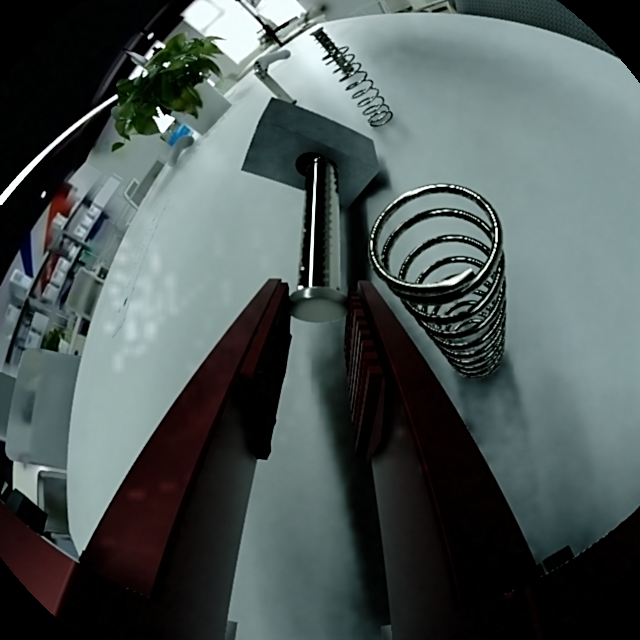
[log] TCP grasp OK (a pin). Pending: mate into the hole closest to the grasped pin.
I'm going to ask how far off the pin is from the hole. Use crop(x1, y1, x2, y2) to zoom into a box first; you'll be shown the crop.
crop(260, 120, 410, 270)
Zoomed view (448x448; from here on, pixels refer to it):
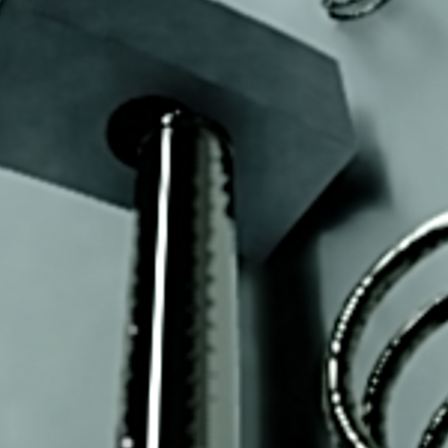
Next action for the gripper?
Tilt the pin's rear end 2° towards the camera, pivoting on its leading end. Shift the pin 4.2 mm left. Then slide it straight in.
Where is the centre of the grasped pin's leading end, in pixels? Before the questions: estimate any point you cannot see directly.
x=185, y=147
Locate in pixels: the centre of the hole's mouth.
x=153, y=135
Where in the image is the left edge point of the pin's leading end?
x=139, y=144
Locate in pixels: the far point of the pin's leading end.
x=182, y=181
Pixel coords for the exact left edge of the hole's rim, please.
x=105, y=132
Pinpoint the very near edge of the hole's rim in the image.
x=156, y=96
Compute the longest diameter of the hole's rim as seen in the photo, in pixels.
95 px
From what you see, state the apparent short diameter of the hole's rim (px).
75 px
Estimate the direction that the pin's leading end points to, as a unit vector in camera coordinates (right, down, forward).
[0.02, -0.93, 0.37]
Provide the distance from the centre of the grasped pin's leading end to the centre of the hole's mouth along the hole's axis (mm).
2.5 mm
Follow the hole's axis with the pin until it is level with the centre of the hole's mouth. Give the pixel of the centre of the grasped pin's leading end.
x=186, y=136
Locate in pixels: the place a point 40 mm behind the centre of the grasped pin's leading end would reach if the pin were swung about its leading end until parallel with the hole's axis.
x=172, y=381
